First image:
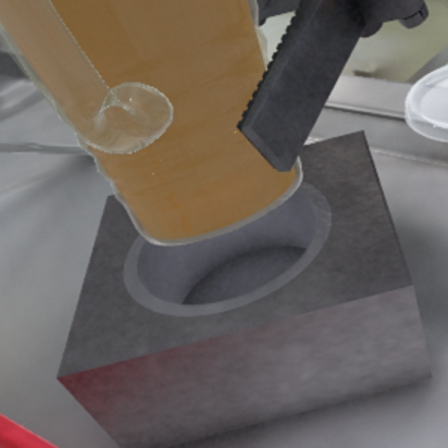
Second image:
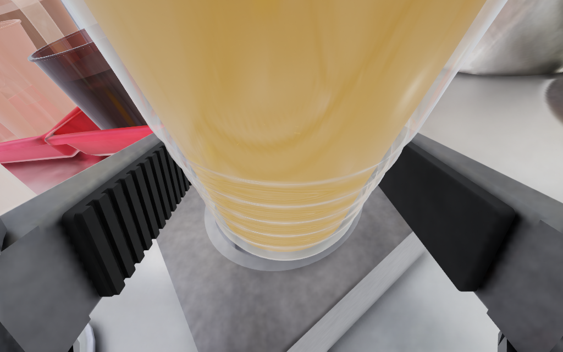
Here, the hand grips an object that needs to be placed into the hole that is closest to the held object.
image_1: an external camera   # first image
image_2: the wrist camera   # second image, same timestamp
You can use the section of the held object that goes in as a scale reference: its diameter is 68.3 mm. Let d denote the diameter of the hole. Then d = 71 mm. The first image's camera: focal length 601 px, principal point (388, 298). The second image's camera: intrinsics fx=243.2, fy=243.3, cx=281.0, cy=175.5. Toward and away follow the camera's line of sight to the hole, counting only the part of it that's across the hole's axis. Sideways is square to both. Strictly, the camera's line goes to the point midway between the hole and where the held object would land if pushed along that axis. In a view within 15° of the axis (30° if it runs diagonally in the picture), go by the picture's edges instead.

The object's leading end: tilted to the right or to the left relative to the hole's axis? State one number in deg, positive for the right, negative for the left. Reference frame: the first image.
0
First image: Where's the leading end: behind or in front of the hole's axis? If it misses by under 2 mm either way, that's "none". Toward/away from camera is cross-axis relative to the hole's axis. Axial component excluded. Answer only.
behind
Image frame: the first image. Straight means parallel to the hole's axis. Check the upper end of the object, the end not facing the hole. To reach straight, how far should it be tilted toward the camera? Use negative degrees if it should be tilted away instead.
13°
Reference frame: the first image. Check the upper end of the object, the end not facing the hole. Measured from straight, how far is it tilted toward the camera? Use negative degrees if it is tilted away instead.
-13°
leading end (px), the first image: (225, 204)
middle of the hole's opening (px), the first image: (227, 237)
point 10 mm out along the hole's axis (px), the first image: (217, 216)
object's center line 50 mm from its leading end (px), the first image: (164, 73)
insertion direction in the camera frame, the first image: [0.18, 0.70, 0.70]
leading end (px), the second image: (284, 194)
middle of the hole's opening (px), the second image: (280, 194)
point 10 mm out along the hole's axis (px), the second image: (276, 180)
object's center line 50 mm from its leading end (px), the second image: (284, 102)
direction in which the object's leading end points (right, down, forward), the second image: [0.00, 0.62, 0.78]
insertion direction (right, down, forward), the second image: [0.18, 0.71, 0.68]
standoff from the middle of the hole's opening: 8.8 mm
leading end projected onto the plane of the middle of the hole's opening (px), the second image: (287, 205)
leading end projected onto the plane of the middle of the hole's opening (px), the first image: (233, 222)
